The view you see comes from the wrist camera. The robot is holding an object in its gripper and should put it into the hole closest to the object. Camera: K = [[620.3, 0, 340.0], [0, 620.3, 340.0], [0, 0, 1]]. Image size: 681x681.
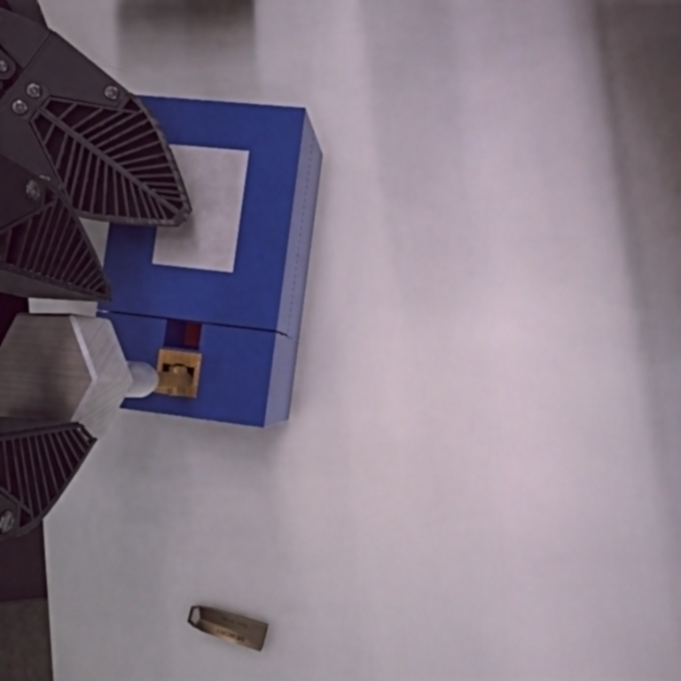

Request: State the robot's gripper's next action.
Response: Tilt the object's back end 15° nearer to the camera, pivoting on its leading end. Move the object 2.9 mm toward the top of the picture and 8.0 mm further from the camera. Then guide it straight in.

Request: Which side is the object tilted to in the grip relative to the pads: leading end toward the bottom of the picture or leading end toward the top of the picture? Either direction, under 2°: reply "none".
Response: none

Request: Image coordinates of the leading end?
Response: (190, 380)

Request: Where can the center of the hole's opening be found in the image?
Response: (177, 373)

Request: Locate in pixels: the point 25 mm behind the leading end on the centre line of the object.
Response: (148, 379)

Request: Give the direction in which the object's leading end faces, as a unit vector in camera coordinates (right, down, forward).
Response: [0.36, 0.08, 0.93]

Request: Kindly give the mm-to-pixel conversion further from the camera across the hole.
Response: 2.4

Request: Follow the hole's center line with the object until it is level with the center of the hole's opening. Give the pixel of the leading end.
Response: (196, 380)
